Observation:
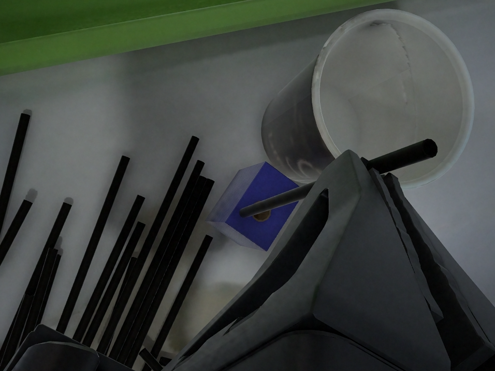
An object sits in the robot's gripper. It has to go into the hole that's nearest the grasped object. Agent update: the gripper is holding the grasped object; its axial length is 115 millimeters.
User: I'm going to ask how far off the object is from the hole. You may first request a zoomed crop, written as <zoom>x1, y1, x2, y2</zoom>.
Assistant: <zoom>180, 150, 290, 260</zoom>
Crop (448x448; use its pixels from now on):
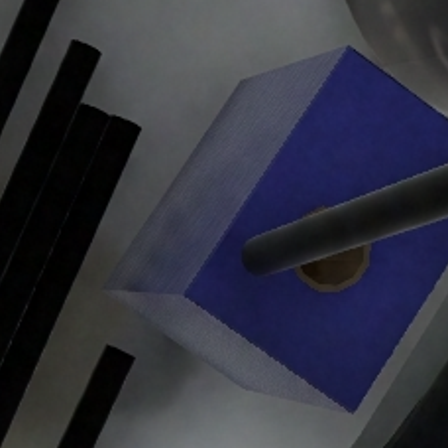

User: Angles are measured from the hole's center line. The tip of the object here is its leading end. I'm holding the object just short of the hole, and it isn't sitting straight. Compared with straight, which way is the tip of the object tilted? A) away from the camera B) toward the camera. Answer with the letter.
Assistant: B

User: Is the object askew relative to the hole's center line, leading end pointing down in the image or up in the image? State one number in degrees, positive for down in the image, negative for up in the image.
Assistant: 7

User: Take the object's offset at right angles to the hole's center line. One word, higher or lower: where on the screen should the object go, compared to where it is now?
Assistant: higher

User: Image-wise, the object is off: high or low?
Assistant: Low

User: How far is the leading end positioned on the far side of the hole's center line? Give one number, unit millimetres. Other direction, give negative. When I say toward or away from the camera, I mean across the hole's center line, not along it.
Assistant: -8.4

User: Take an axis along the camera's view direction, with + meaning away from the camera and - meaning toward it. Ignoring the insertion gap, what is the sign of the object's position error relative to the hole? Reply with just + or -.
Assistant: -

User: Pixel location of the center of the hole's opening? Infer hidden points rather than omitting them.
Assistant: (330, 249)

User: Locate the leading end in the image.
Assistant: (260, 256)

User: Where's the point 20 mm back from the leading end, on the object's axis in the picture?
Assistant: (333, 230)

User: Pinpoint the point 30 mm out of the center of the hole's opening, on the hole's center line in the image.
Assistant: (426, 247)

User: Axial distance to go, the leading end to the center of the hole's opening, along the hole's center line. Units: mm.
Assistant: 2.4 mm

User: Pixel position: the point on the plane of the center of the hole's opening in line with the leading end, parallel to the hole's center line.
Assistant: (254, 256)

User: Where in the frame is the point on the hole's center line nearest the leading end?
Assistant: (337, 249)

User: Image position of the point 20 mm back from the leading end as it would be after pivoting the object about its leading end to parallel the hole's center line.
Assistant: (315, 256)

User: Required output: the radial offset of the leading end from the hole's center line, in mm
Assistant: 8.4
